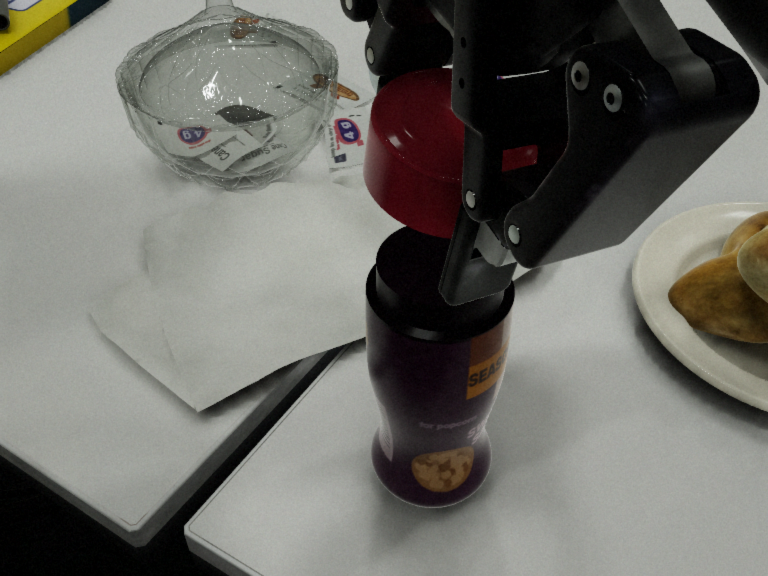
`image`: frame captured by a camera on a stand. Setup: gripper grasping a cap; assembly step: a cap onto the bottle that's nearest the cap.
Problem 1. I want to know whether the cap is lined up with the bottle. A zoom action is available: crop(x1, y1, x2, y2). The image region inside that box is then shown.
crop(310, 40, 640, 370)
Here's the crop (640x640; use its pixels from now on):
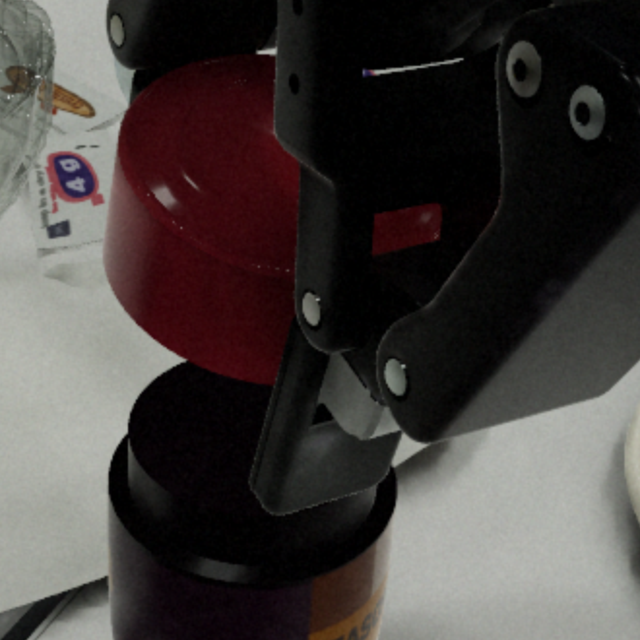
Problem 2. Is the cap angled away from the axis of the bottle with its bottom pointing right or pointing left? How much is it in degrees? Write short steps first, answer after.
Bottom at (265, 268)
20 mm back along its center line: (292, 163)
If it were straight, that would be at (271, 152)
The difference has a component of 21.1 px right
At about 7.05 px/mm, that's 21.1 / 7.05 = 3.0 mm
Its top leans asin(3.0 / 20) = 9° that way, so its bottom points left
Final answer: Left, 9°
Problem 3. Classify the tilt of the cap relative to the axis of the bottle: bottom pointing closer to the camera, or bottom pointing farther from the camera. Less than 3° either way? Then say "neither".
Farther
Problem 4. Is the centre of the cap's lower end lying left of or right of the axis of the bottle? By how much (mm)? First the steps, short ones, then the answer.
Bottom at (265, 268), bottle at (254, 428)
Gap along the axis ≈ 32.1 mm
Pushed straight on, it lands at (256, 428)
Its miss has a component of 1.8 px right
Scale that way ≈ 6.07 px/mm
Offset = 1.8 / 6.07 = 0.3 mm
Final answer: Right, 0.3 mm
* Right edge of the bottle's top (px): (384, 434)
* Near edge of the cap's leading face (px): (256, 385)
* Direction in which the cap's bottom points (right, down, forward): [-0.13, 0.64, 0.76]
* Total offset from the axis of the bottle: 0.4 mm
